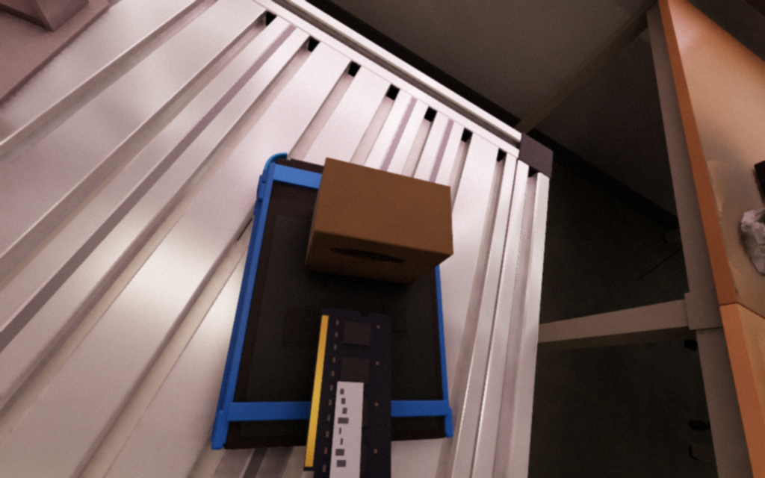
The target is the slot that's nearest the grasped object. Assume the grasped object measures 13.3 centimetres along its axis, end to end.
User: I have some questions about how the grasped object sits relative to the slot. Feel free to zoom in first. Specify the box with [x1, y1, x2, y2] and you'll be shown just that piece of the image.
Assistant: [210, 168, 520, 478]
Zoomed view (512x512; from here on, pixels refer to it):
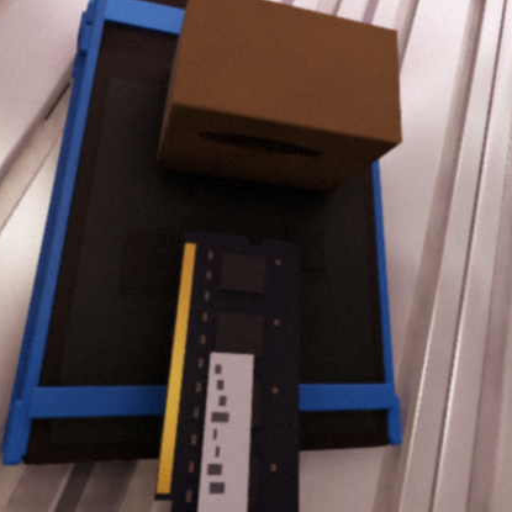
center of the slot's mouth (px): [262, 144]
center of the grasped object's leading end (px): [243, 236]

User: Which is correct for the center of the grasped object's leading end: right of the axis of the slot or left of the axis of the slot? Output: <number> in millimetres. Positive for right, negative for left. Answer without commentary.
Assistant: -3.0
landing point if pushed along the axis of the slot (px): [251, 146]
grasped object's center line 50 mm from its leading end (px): [230, 468]

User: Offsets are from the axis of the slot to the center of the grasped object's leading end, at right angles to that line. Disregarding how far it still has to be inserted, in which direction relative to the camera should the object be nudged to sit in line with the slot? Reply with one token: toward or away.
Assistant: toward

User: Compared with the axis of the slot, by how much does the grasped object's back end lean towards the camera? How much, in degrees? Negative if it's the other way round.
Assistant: 6.2

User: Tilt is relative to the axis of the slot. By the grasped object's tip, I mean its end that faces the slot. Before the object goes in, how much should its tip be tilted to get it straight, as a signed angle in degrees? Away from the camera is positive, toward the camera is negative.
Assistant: -6.2°
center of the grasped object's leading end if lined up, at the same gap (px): [255, 235]
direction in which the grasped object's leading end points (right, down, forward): [0.02, -0.85, 0.52]
